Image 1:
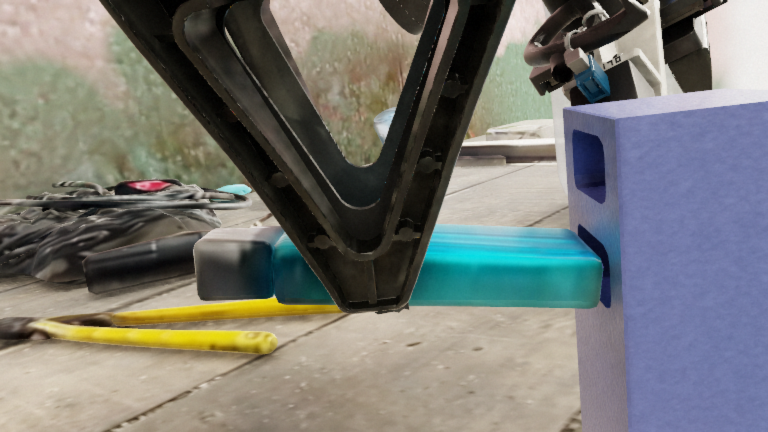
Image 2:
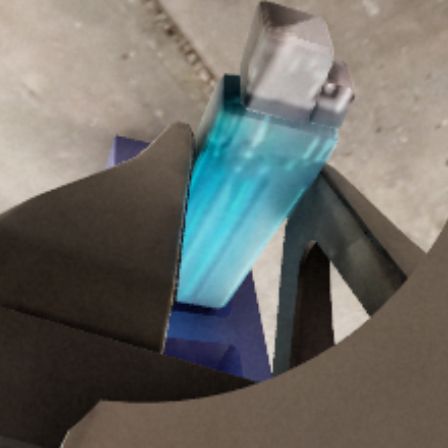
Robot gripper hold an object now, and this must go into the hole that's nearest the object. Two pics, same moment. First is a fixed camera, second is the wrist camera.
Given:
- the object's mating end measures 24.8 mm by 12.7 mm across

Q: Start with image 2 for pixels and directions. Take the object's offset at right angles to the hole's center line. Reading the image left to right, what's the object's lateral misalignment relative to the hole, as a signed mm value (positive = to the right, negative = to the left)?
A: -1.6 mm
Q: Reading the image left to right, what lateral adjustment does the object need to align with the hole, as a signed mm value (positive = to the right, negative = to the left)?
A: +1.6 mm
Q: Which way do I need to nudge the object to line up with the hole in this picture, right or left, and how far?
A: Right, 1.6 mm
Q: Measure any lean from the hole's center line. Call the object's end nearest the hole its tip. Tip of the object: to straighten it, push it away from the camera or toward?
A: Toward
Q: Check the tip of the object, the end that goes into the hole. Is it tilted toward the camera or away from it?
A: Away from it
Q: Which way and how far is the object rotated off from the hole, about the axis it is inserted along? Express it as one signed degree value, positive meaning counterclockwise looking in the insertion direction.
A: -2.1°
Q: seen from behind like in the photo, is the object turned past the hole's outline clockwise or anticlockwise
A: clockwise
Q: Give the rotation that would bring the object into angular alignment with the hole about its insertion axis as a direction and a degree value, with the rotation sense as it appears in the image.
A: anticlockwise 2.1 deg
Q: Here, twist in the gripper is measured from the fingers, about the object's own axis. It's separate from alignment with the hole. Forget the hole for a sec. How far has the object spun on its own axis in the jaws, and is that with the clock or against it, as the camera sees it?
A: 8.9 degrees against the clock
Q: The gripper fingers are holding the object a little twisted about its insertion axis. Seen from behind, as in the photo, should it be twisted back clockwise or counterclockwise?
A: Clockwise
